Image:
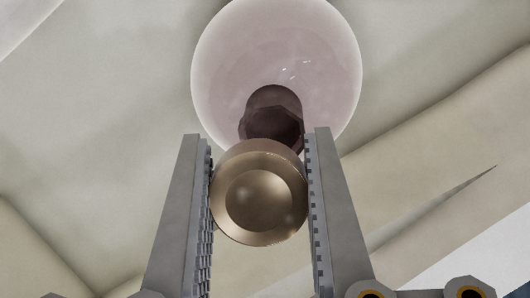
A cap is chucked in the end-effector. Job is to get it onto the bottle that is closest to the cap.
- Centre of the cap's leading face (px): (260, 183)
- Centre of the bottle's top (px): (272, 137)
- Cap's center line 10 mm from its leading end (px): (259, 195)
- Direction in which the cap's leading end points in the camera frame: [0.01, -0.29, 0.96]
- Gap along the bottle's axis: 22.4 mm
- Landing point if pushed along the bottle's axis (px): (262, 154)
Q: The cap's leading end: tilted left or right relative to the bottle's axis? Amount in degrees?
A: Left, 1 degree
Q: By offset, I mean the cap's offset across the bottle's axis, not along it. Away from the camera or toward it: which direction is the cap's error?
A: Away from the camera.
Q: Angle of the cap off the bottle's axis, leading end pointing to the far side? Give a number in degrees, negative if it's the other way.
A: +6
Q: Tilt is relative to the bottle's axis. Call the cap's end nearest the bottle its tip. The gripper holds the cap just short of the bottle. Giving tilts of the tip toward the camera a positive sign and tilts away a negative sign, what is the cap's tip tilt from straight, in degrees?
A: -6°
